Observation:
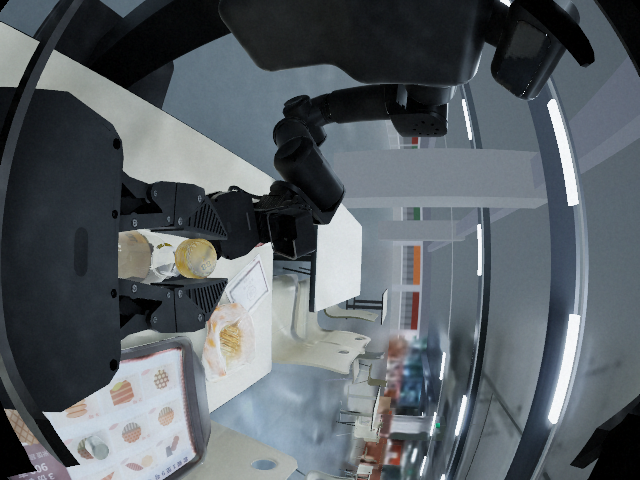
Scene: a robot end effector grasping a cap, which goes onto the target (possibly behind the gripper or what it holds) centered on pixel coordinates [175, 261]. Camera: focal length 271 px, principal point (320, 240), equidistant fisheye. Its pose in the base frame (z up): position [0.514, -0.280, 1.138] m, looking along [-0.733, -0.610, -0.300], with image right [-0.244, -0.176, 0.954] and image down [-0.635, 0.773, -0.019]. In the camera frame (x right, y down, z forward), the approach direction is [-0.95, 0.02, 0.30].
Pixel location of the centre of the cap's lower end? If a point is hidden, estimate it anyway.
(190, 258)

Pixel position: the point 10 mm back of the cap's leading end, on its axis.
(197, 258)

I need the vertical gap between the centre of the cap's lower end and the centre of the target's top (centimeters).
2.3

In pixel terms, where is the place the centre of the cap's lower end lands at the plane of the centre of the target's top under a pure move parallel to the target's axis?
(172, 257)

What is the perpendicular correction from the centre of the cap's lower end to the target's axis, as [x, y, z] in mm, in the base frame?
[-5.3, 0.1, 0.0]

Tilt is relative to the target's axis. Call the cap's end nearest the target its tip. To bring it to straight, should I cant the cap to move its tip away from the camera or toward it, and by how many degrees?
Tip toward the camera, 12°

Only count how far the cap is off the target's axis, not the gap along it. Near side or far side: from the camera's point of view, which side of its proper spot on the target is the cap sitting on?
Near side

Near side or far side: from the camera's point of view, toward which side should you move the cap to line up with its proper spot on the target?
Far side

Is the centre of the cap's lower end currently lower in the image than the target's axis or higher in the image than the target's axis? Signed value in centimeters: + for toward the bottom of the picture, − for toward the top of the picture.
-0.3

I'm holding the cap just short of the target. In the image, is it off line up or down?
up
